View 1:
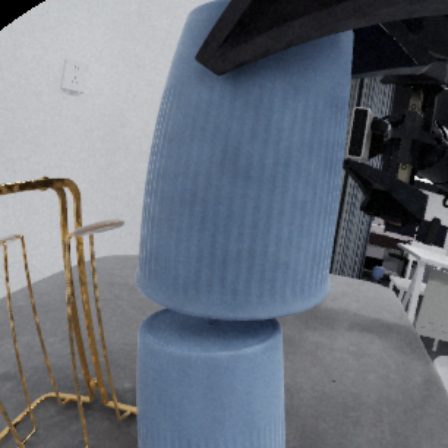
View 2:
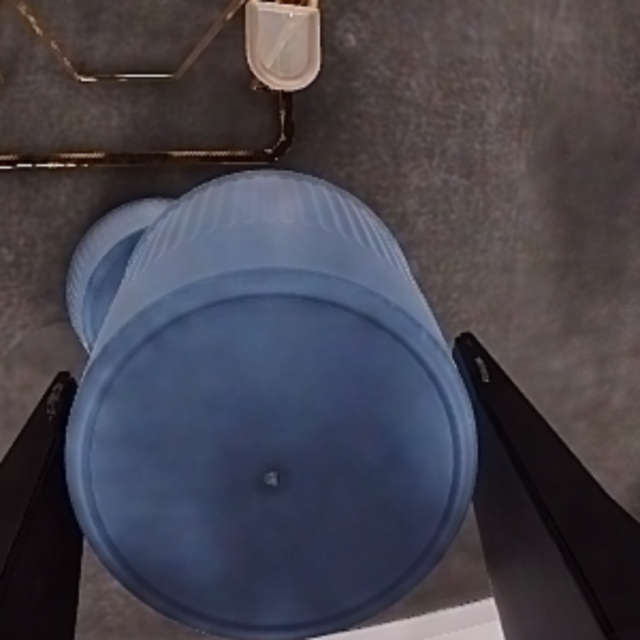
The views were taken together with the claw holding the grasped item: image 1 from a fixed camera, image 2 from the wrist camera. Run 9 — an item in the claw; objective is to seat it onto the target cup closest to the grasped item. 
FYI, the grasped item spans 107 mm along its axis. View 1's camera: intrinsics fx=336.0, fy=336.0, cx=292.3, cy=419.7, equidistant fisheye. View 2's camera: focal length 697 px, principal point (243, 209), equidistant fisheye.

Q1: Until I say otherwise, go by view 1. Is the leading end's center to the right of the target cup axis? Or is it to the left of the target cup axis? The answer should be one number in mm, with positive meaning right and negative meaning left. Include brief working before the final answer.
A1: Leading end at (233, 270), target cup at (210, 322)
Gap along the axis ≈ 15.9 mm
Pushed straight on, it lands at (231, 304)
Its miss has a component of 20.3 px right
Scale that way ≈ 2.37 px/mm
Offset = 20.3 / 2.37 = 8.6 mm
Answer: +8.6
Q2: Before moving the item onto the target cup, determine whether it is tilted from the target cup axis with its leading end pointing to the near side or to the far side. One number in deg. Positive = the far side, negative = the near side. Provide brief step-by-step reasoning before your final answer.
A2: If it were straight, the item would be seen about 78° from end-on
It's seen about 66° from end-on
Its rear end leans 78 - 66 = 12° to the near side, so its leading end points to the far side
Answer: +12
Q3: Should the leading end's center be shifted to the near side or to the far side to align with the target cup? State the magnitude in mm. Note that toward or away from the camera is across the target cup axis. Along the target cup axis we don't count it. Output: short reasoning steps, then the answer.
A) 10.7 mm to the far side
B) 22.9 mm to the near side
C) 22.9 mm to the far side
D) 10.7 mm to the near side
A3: Leading end at (233, 270), target cup at (210, 322)
Gap along the axis ≈ 15.9 mm
Pushed straight on, it lands at (231, 304)
Its miss has a component of 17.9 px to the far side
Scale that way ≈ 0.78 px/mm
Offset = 17.9 / 0.78 = 22.9 mm
Answer: B
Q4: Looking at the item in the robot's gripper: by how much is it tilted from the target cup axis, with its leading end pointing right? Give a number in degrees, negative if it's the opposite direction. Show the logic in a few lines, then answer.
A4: Leading end at (233, 270)
50 mm back along its center line: (247, 157)
If it were straight, that would be at (244, 157)
The difference has a component of 2.2 px right
At about 2.59 px/mm, that's 2.2 / 2.59 = 0.8 mm
Its rear end leans asin(0.8 / 50) = 1° that way, so its leading end points left
Answer: -1
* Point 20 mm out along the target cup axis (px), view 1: (211, 272)
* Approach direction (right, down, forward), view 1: [-0.12, 0.79, 0.60]
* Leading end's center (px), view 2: (267, 320)
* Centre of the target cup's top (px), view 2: (176, 316)
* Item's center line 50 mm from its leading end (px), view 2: (268, 368)
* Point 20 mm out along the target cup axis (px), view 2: (181, 324)
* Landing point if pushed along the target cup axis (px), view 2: (257, 314)
